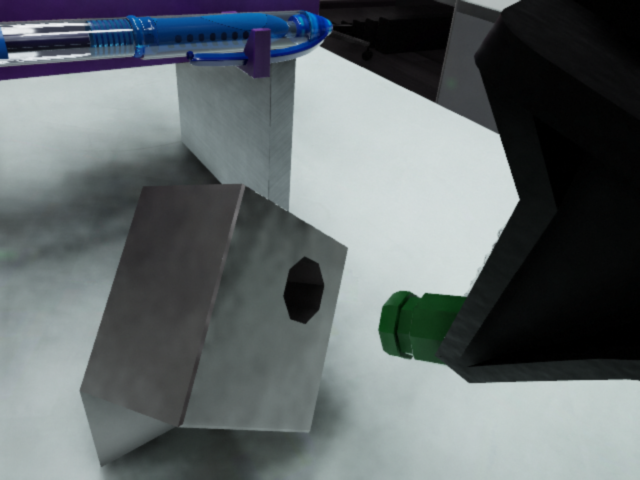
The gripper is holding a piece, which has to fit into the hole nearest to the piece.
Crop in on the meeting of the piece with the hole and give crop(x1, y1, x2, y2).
crop(180, 200, 450, 470)
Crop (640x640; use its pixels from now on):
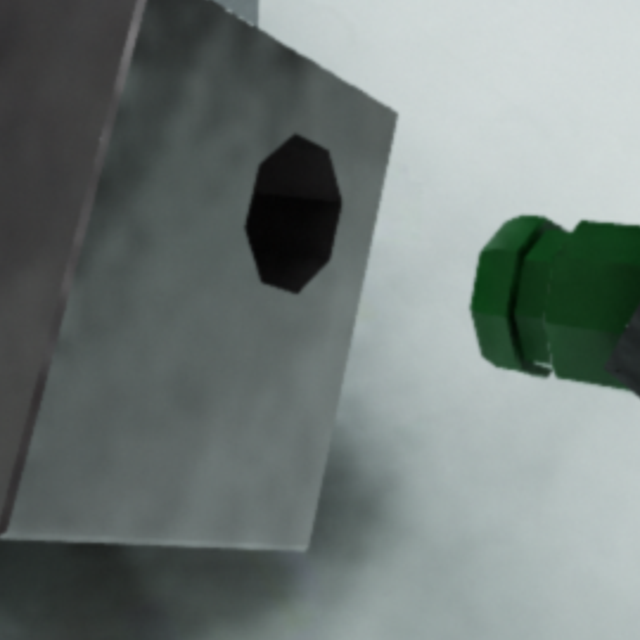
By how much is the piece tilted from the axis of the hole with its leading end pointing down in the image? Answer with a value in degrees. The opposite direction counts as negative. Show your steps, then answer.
Leading end at (503, 293)
10 mm back along its center line: (586, 304)
If it were straight, that would be at (586, 305)
The difference has a component of 1.1 px up in the image
At about 9.31 px/mm, that's 1.1 / 9.31 = 0.1 mm
Its back end leans asin(0.1 / 10) = 1° that way, so its leading end points down in the image
So: +1
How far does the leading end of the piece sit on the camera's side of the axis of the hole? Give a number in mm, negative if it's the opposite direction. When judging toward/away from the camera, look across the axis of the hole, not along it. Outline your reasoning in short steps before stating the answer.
Leading end at (503, 293), hole at (296, 214)
Gap along the axis ≈ 25.0 mm
Pushed straight in, it lands at (324, 266)
Its miss has a component of 35.0 px away from the camera
Scale that way ≈ 4.73 px/mm
Offset = 35.0 / 4.73 = 7.4 mm
So: -7.4
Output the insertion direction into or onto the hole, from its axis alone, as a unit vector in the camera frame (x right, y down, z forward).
[-0.82, -0.04, 0.57]
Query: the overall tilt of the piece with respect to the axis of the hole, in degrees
1°
